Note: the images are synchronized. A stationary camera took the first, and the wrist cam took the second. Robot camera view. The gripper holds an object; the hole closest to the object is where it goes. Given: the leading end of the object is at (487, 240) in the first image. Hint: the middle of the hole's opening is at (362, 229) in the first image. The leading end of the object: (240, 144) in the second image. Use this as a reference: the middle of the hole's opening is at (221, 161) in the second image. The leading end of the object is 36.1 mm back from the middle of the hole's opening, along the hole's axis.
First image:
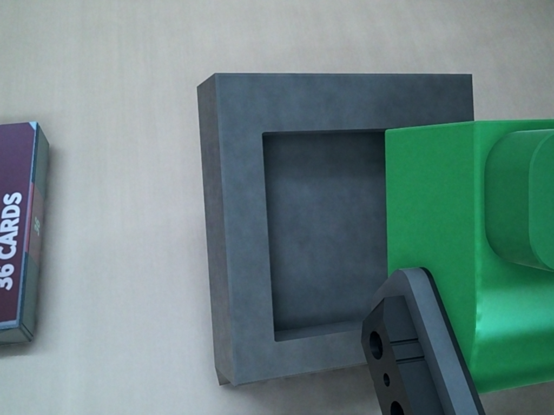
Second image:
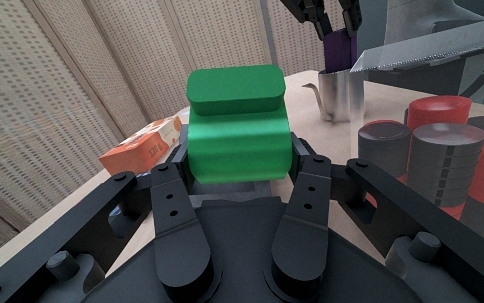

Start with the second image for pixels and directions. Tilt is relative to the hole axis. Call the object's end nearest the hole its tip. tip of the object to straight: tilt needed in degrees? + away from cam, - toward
-3°
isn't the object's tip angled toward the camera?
no
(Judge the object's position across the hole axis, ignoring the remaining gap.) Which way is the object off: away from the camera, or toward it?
toward
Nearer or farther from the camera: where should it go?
farther
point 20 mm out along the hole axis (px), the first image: (394, 232)
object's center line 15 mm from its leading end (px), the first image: (524, 248)
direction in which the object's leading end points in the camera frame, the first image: [-0.32, -0.07, 0.95]
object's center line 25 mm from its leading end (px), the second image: (238, 128)
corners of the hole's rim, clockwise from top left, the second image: (191, 136), (250, 133), (256, 191), (186, 195)
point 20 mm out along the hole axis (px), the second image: (218, 152)
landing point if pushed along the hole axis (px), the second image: (241, 163)
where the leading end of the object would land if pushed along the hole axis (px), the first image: (415, 233)
